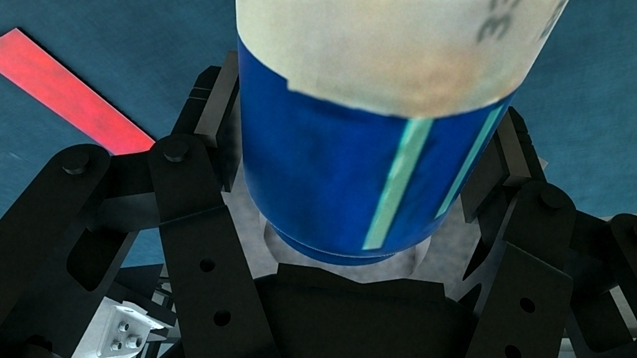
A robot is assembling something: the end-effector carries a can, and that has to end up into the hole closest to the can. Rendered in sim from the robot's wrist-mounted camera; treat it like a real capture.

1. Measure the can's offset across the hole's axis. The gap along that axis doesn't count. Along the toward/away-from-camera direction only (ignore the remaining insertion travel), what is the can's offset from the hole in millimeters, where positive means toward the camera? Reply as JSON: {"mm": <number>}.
{"mm": 5.7}
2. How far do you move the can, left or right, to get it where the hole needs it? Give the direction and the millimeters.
2.7 mm right
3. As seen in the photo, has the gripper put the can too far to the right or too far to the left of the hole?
It has put it too far to the left.
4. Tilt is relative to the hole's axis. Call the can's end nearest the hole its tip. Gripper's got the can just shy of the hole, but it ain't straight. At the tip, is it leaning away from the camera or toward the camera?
Toward
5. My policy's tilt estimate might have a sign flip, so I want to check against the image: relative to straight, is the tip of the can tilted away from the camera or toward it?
The tip is tilted toward the camera.
